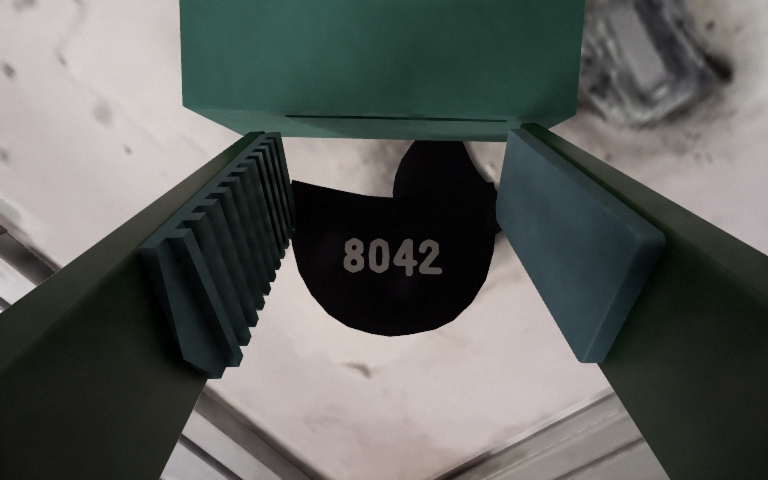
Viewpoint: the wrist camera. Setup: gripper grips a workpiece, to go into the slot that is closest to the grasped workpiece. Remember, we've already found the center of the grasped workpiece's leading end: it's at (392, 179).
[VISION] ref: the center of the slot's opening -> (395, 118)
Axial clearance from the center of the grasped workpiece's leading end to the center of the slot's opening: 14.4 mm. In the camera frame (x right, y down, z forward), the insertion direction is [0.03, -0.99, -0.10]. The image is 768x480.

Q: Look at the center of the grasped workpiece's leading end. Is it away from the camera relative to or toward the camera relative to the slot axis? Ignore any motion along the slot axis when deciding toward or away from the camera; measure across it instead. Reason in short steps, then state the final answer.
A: Leading end at (392, 179), slot at (395, 118)
Gap along the axis ≈ 14.4 mm
Pushed straight in, it lands at (394, 122)
Its miss has a component of 4.6 px away from the camera
Scale that way ≈ 1.05 px/mm
Offset = 4.6 / 1.05 = 4.4 mm
Answer: away

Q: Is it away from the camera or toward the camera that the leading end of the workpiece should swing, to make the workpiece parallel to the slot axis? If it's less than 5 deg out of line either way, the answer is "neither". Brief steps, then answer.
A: Leading end at (392, 179)
30 mm back along its center line: (389, 295)
If it were straight, that would be at (389, 292)
The difference has a component of 4.9 px toward the camera
At about 0.99 px/mm, that's 4.9 / 0.99 = 4.9 mm
Its rear end leans asin(4.9 / 30) = 9° that way, so its leading end points away from the camera
Answer: toward
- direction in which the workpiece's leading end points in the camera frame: [0.03, -1.00, 0.07]
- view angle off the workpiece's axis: 76 deg
